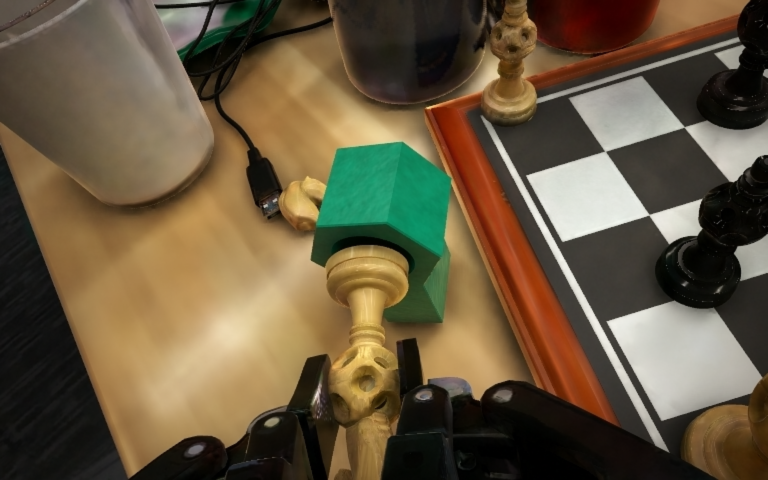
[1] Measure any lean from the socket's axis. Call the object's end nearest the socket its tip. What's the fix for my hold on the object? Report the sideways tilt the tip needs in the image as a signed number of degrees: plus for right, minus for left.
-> 11°

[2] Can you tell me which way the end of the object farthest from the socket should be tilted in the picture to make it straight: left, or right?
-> Left

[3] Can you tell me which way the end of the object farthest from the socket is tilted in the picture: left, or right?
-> Right

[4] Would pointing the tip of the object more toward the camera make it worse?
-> No

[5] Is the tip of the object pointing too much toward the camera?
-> No

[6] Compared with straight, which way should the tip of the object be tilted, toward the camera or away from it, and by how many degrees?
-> Toward the camera, 6°

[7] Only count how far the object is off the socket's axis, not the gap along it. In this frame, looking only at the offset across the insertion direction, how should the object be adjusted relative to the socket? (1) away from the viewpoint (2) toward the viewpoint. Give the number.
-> 2

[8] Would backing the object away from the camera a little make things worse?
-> Yes

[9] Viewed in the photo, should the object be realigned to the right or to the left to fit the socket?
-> Right

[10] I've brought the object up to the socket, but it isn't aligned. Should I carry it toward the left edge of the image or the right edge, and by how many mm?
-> The right edge, 1.4 mm

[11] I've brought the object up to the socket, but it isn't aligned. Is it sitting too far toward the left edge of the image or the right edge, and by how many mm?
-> The left edge, 1.4 mm
